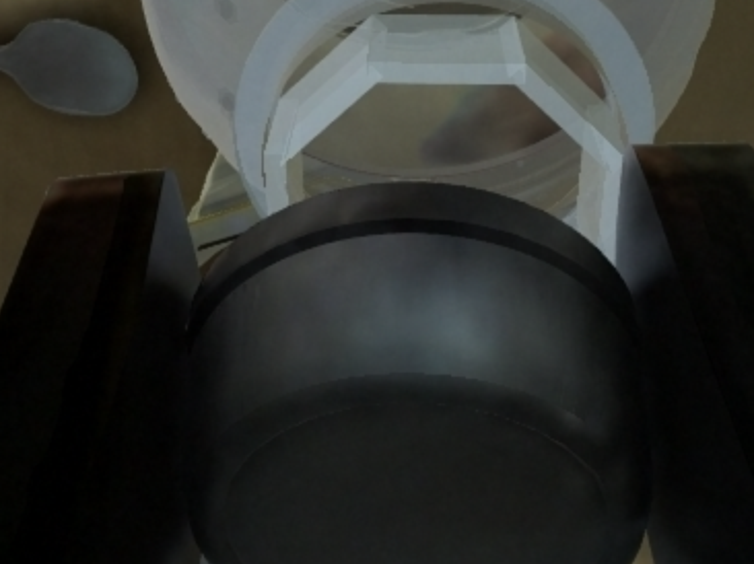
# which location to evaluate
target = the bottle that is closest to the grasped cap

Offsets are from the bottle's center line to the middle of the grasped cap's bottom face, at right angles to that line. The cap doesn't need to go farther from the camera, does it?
No, it doesn't.
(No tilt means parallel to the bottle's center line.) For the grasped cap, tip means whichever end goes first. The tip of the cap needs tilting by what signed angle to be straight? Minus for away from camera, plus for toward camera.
-5.1°
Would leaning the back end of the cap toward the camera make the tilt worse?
No
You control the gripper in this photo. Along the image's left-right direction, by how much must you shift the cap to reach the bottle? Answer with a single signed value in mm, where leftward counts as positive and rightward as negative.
-2.4 mm
